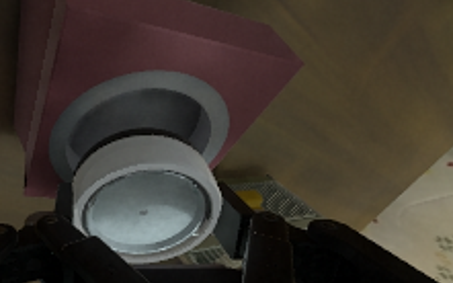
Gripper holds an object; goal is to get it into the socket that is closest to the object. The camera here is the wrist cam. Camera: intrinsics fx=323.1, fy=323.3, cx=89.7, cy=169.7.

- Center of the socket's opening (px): (138, 148)
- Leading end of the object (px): (137, 182)
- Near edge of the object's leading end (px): (124, 129)
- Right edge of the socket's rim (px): (211, 129)
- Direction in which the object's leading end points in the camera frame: [-0.03, -0.64, 0.77]
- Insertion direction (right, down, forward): [-0.09, -0.77, 0.63]
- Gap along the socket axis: 6.9 mm
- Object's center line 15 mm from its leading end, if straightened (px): (143, 205)
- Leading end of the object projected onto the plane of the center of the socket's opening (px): (135, 172)

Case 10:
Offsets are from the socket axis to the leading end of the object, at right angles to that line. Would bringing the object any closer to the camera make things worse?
No

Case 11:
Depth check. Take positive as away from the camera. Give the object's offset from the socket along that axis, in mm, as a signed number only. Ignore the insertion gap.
+19.0

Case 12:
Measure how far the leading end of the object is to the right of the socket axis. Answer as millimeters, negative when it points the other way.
-4.3

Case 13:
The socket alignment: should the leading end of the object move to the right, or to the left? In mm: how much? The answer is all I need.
Right, 4.3 mm

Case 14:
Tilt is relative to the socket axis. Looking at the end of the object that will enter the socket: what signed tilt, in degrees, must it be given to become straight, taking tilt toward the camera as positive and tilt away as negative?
11°
